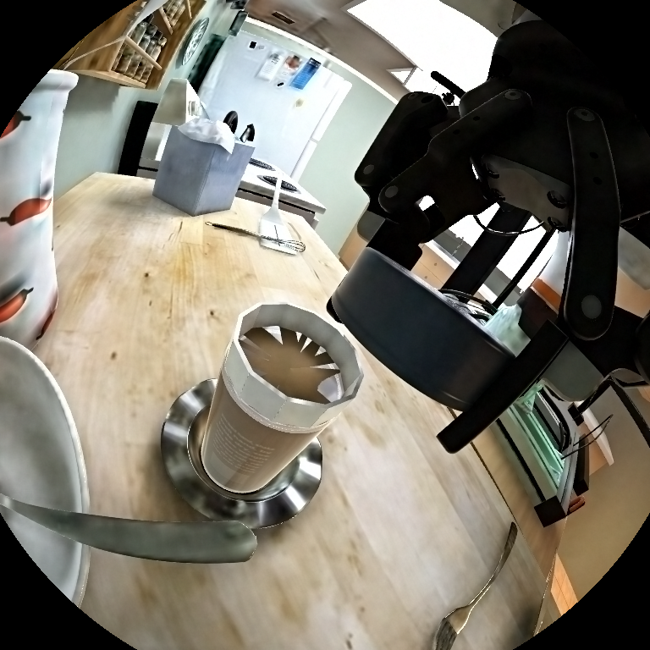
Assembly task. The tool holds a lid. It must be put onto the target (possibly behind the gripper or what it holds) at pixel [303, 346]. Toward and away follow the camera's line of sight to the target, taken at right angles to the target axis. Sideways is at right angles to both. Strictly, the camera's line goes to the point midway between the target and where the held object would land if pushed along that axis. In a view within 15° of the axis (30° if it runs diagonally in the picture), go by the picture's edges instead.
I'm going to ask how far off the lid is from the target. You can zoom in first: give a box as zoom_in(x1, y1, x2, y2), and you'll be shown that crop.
zoom_in(160, 130, 560, 530)
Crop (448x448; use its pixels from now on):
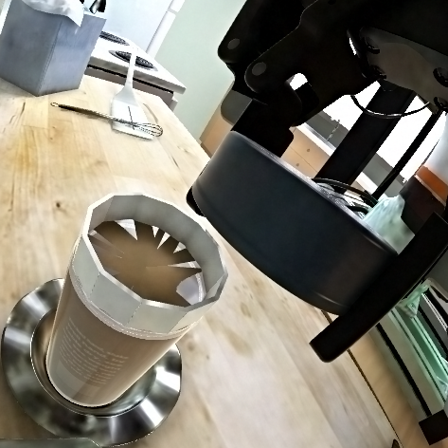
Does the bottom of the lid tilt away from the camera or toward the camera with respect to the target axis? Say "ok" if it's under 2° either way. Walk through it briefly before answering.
If it were straight, the lid would be seen about 66° from end-on
It's seen about 76° from end-on
Its upper end leans 76 - 66 = 10° away from the camera, so its bottom points toward the camera
=> toward
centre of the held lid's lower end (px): x=280, y=240
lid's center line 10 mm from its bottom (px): x=304, y=208
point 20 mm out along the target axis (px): x=193, y=188
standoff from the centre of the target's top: 22.0 mm
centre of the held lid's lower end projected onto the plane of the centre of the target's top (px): x=233, y=292
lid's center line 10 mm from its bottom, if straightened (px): x=306, y=211
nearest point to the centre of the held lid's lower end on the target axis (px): x=197, y=182
